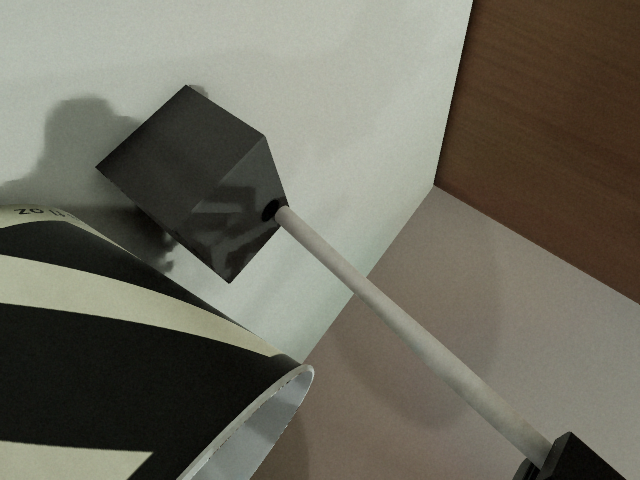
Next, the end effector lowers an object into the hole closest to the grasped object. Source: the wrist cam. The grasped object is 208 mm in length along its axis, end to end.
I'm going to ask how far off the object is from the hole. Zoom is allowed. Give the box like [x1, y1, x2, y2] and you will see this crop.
[230, 160, 330, 260]
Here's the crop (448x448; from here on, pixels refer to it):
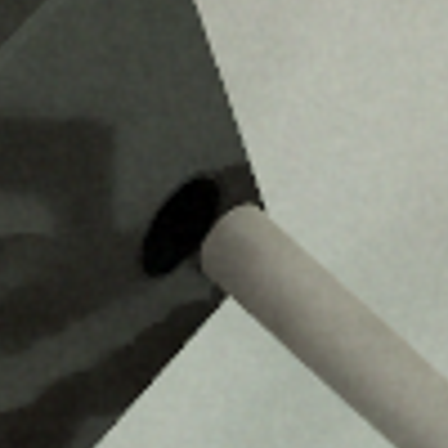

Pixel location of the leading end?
[231, 239]

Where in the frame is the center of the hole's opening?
[179, 227]

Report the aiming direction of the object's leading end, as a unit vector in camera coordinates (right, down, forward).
[-0.67, -0.61, 0.42]

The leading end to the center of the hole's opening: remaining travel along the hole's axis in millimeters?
5 mm

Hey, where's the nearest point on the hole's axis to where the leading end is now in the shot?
[220, 256]

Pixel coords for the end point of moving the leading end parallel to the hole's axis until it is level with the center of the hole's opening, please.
[190, 210]

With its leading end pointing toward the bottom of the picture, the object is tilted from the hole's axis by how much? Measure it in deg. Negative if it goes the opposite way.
-6

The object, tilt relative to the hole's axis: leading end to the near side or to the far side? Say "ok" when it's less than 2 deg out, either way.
Far side

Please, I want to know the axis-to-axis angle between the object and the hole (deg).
10 deg
